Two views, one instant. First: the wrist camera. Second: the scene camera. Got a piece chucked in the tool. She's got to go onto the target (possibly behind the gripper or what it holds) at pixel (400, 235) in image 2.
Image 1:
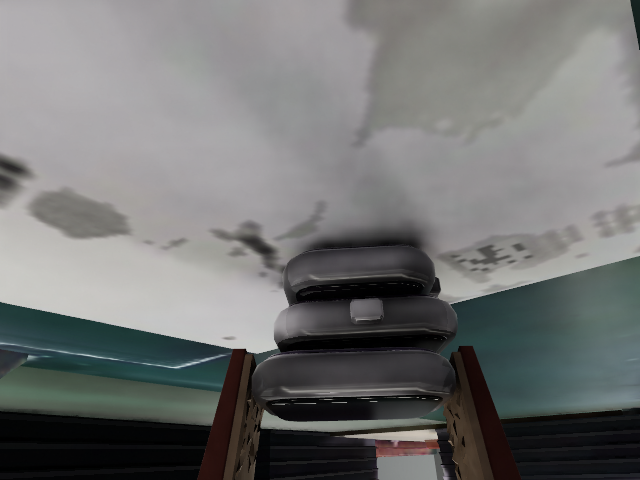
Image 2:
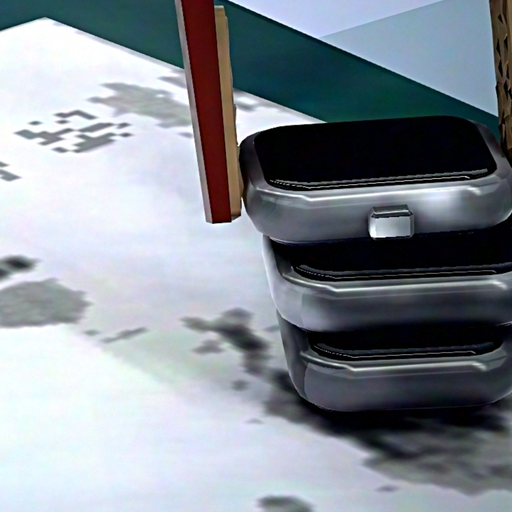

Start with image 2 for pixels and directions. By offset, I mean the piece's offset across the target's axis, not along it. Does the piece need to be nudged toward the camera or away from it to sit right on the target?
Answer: Toward it

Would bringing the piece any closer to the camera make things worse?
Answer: No

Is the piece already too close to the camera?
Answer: No

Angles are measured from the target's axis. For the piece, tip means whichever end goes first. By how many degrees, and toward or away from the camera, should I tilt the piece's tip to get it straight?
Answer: 2.2 degrees, away from the camera.

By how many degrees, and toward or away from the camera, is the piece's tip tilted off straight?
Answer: 2.2 degrees, toward the camera.

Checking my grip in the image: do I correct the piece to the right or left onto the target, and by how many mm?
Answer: Right, 5 mm

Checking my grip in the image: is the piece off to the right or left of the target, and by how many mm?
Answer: Left, 5 mm

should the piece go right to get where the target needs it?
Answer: yes
